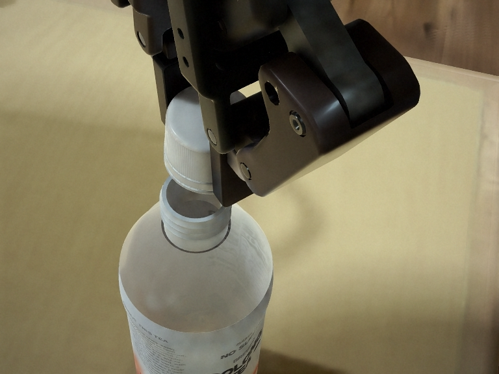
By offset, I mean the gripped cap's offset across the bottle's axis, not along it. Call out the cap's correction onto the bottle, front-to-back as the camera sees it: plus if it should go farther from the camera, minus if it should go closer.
-5 mm
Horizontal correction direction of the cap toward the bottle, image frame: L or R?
L
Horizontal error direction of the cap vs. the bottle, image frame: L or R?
R
